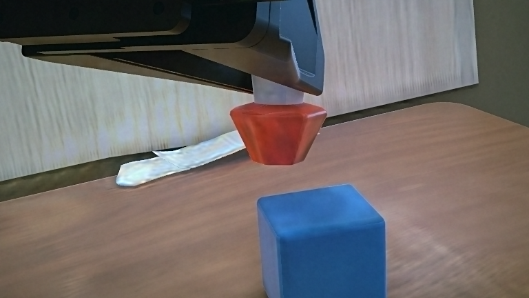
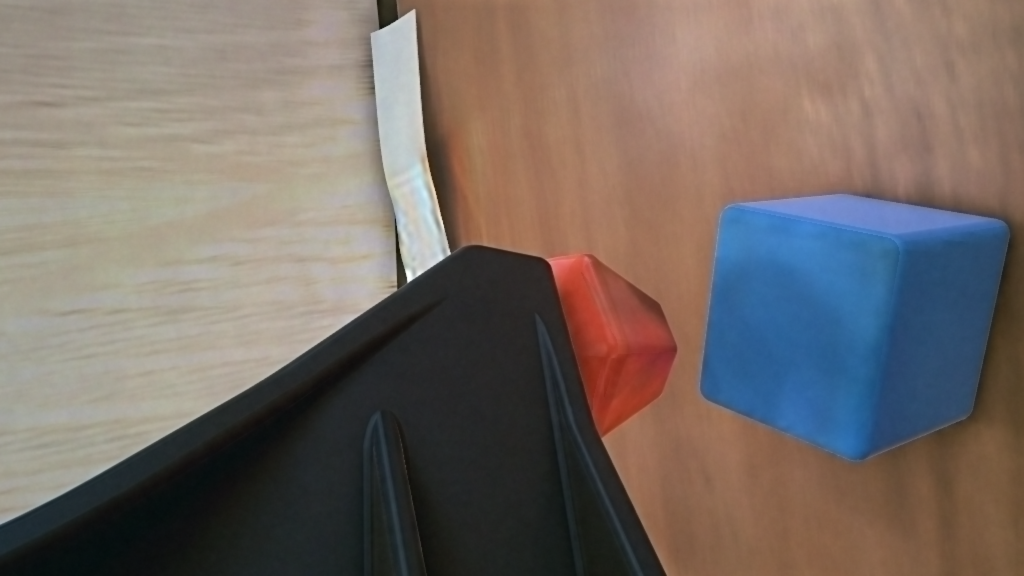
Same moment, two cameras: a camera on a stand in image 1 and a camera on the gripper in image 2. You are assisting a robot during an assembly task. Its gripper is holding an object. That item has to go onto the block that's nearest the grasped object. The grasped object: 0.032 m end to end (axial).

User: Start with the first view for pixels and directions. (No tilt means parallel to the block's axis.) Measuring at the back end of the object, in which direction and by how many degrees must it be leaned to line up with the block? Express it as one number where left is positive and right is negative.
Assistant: +4°
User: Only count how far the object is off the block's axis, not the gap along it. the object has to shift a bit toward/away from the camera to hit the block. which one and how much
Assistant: toward, 15 mm
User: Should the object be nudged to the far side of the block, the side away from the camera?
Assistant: No
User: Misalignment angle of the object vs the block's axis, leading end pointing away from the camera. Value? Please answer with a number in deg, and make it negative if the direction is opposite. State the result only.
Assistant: -12
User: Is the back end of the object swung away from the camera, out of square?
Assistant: Yes
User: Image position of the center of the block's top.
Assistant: [318, 206]
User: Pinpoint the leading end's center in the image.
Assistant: [278, 161]
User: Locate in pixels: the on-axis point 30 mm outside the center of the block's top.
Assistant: [313, 105]
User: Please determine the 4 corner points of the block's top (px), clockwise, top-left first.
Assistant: [255, 195], [352, 181], [386, 218], [277, 236]
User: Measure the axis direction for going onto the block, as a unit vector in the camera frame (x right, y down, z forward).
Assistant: [0.07, 0.94, 0.34]
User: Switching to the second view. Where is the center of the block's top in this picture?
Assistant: [785, 327]
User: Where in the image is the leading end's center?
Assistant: [645, 349]
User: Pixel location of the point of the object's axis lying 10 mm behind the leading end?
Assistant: [588, 349]
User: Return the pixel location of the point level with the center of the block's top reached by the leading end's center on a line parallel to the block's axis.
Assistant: [684, 340]
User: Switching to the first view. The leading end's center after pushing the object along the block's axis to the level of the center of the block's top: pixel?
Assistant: [279, 188]
